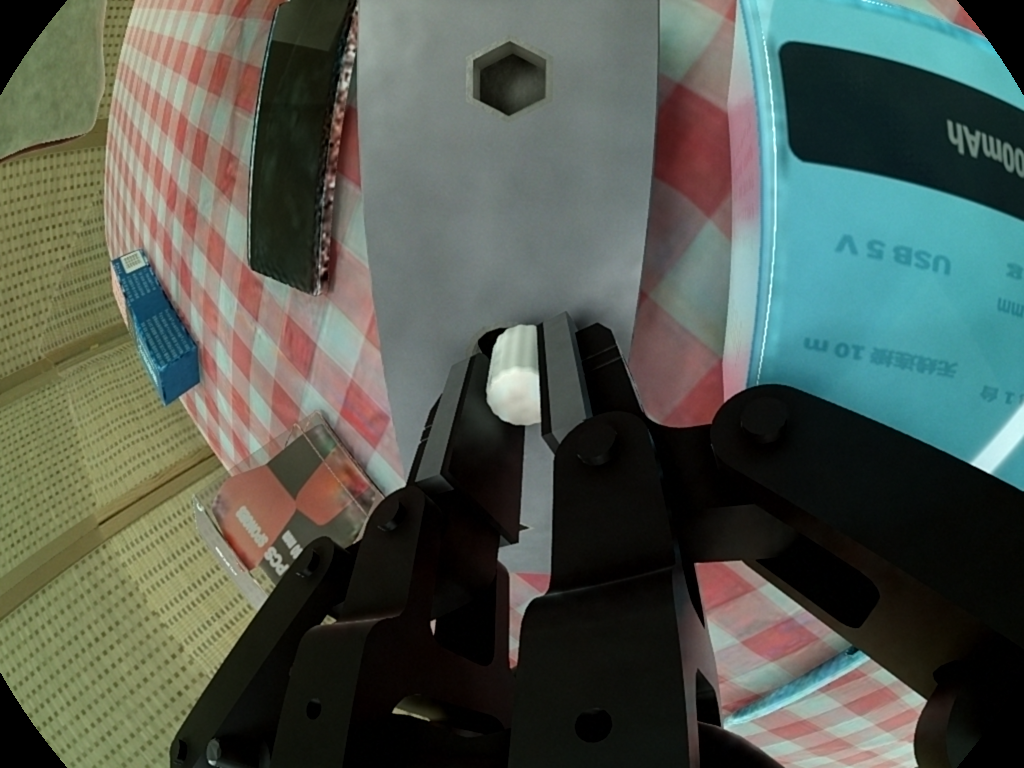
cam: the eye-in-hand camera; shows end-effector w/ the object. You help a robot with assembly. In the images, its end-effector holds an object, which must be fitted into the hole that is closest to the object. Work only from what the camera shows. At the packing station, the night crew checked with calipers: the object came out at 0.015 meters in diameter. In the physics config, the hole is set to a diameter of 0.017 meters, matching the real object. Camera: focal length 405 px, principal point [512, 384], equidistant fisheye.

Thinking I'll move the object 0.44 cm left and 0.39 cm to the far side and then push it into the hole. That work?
No. Swing the object's back end 3° to the near side, pivoting on its leading end. Then make that move, and guide it straight in.

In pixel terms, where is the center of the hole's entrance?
[506, 359]

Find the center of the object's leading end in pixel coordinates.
[525, 351]

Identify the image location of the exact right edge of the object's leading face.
[557, 355]

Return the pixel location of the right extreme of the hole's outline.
[541, 362]

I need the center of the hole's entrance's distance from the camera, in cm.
9.9 cm

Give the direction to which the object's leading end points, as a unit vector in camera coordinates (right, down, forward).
[0.06, -0.57, 0.82]

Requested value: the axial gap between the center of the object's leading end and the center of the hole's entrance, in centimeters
0.26

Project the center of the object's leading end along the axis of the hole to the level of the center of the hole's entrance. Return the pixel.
[526, 346]
